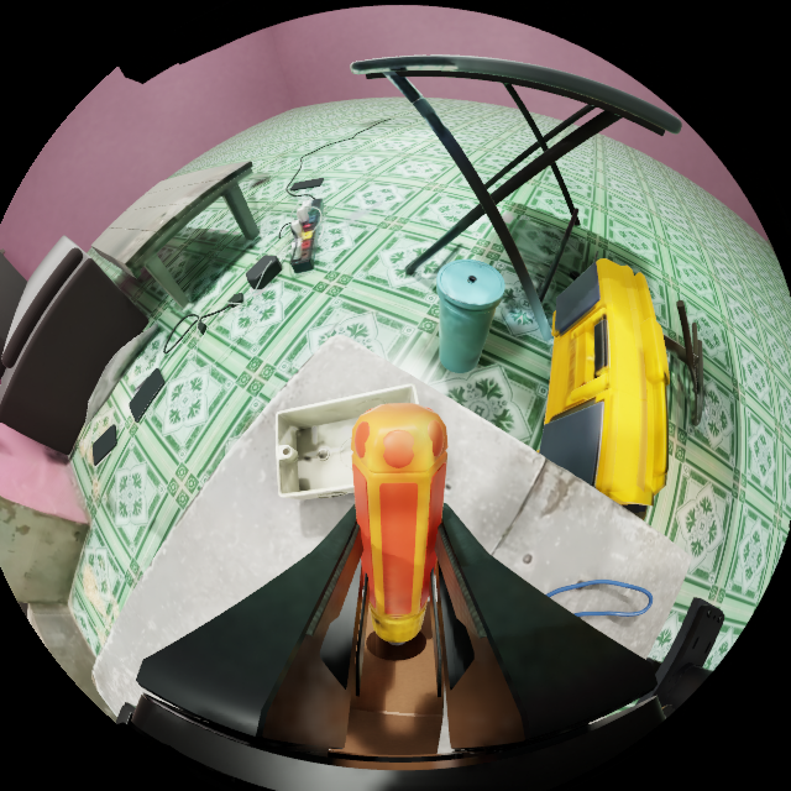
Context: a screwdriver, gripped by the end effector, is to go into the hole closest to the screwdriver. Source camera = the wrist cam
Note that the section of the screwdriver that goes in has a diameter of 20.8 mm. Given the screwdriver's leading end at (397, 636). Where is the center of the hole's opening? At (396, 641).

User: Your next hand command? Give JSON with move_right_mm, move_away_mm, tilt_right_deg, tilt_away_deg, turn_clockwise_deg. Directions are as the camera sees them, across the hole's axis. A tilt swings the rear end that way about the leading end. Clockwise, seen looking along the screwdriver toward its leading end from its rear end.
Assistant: {"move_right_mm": -0.4, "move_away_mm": -0.6, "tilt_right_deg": 0, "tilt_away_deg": 24, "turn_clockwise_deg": 0}
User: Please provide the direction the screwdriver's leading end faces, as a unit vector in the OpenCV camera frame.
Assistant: [0.00, 0.96, 0.29]
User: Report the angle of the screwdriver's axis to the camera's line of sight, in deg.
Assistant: 27°
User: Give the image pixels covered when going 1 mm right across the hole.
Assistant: 2.3
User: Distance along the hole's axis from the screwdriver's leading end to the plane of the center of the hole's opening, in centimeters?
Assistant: 0.28 cm
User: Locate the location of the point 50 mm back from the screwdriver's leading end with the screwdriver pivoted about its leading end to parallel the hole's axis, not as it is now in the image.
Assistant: (396, 540)
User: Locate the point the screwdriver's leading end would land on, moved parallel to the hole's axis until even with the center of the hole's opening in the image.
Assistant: (397, 641)
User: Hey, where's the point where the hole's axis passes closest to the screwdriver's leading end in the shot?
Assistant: (396, 637)
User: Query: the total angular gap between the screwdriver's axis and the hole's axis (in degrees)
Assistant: 24°
